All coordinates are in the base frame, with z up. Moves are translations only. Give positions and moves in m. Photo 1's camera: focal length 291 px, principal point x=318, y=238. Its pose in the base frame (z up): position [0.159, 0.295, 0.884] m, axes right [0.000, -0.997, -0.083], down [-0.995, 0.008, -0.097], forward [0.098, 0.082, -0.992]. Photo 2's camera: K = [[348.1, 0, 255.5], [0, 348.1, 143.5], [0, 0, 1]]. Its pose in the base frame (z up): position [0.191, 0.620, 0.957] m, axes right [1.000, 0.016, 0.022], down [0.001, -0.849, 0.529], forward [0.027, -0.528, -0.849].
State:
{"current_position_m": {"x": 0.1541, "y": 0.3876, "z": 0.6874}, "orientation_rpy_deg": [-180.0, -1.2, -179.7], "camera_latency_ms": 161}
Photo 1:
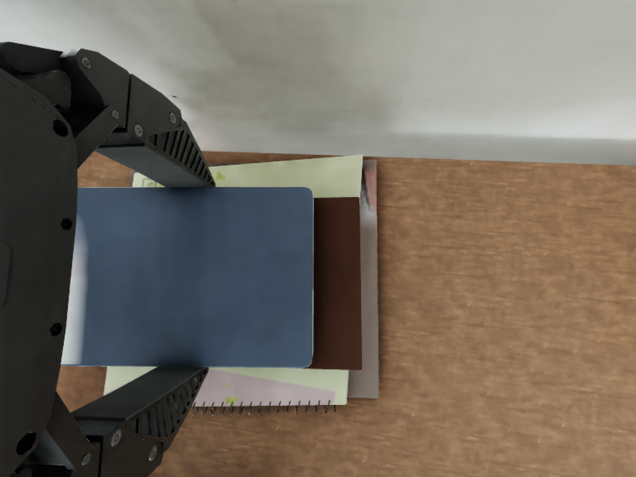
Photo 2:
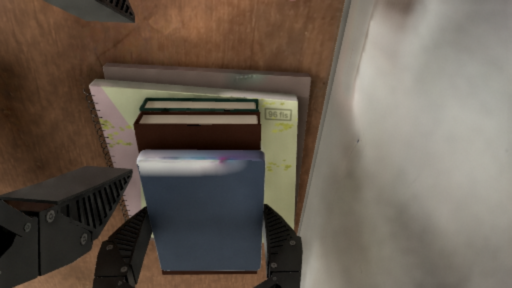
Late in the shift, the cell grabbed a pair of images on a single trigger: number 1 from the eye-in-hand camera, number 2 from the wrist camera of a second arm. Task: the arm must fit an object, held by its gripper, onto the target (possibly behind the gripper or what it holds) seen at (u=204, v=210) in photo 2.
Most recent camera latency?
161 ms
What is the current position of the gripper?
{"x": 0.1541, "y": 0.3876, "z": 0.6874}
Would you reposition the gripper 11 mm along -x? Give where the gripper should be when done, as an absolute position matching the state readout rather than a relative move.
{"x": 0.1431, "y": 0.3876, "z": 0.6874}
